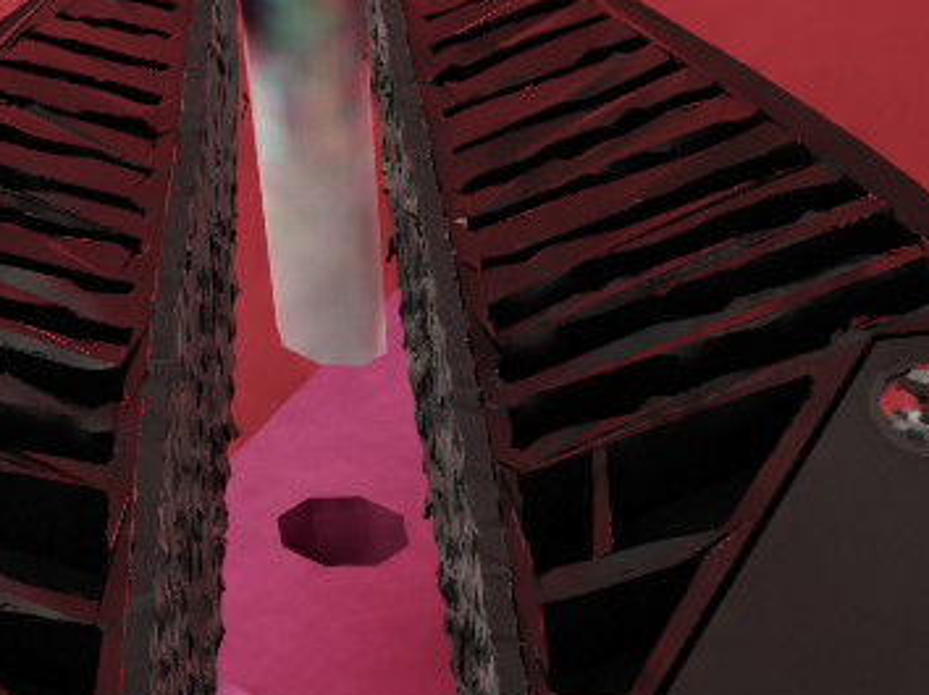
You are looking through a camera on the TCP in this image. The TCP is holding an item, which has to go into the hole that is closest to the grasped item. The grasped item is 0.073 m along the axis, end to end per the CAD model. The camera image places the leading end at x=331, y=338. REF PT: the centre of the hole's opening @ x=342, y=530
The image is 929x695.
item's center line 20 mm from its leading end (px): x=318, y=157
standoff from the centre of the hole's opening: 27.4 mm
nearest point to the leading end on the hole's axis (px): x=304, y=298
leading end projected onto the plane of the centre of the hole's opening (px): x=368, y=573

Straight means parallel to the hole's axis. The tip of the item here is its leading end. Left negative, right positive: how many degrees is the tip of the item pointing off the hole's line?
-3°

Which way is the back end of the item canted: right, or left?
It's canted right.

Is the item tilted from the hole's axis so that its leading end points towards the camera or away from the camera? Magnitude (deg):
8° away

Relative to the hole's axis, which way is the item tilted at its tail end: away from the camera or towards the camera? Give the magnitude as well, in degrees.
8° towards

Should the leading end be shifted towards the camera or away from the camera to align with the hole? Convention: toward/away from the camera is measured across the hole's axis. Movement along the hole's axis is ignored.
away

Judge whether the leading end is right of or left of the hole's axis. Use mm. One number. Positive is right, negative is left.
1.6
